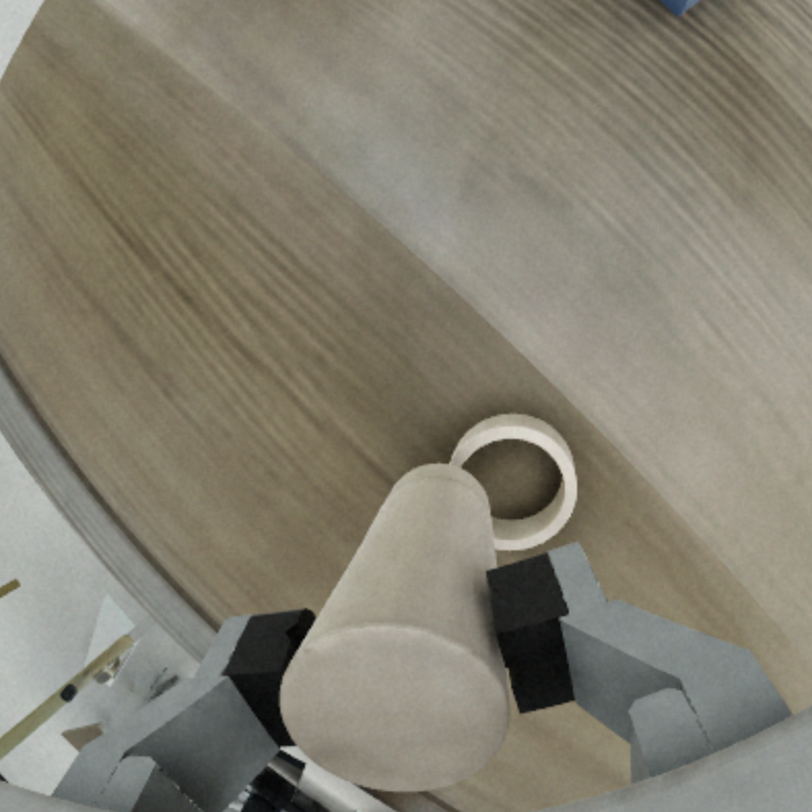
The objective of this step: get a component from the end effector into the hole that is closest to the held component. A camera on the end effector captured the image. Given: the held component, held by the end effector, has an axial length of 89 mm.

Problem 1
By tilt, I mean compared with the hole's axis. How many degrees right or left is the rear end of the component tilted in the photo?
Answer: 5° right.

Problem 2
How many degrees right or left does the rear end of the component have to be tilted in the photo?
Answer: 5° left.

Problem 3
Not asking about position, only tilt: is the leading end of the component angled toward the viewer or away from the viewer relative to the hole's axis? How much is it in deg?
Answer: Away, 10 deg

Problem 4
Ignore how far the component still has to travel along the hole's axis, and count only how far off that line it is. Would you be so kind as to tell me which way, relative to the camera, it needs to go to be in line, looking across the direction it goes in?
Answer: Toward the camera

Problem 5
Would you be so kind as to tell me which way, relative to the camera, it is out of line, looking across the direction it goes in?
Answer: Away from the camera
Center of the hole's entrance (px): (510, 491)
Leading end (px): (437, 513)
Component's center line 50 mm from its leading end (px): (422, 590)
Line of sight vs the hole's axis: 24 deg
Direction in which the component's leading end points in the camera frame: [0.17, 0.02, 0.99]
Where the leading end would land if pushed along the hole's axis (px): (445, 495)
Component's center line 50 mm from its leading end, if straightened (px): (391, 619)
